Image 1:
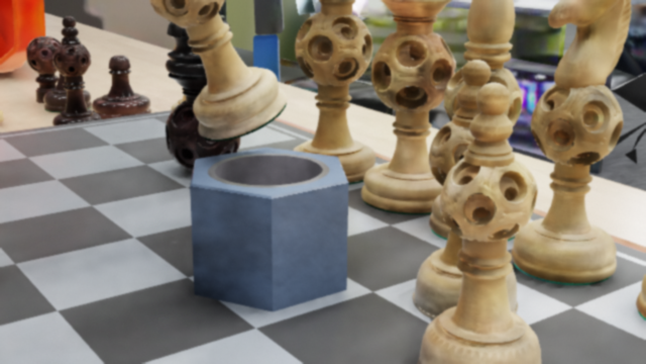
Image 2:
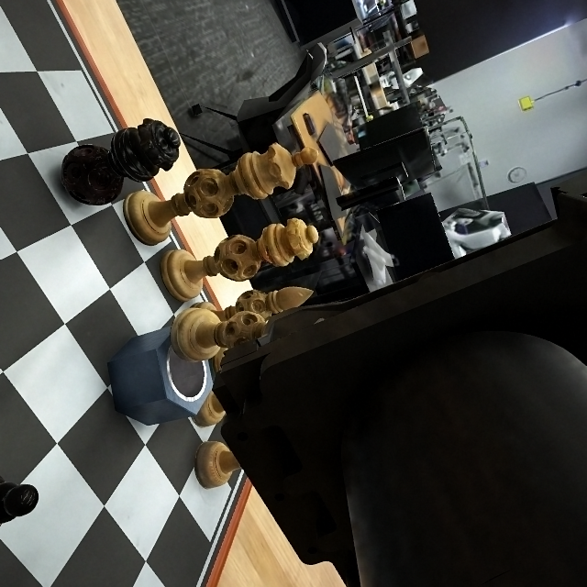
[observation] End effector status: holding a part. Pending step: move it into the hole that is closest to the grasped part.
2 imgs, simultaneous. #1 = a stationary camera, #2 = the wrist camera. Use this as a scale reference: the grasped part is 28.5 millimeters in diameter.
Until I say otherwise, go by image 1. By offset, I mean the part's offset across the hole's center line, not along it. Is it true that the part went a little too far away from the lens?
Yes

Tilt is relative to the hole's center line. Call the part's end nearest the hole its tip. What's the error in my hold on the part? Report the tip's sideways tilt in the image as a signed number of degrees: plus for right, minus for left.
20°

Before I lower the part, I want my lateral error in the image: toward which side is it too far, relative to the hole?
The left.

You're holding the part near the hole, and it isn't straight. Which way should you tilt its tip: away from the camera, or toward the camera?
toward
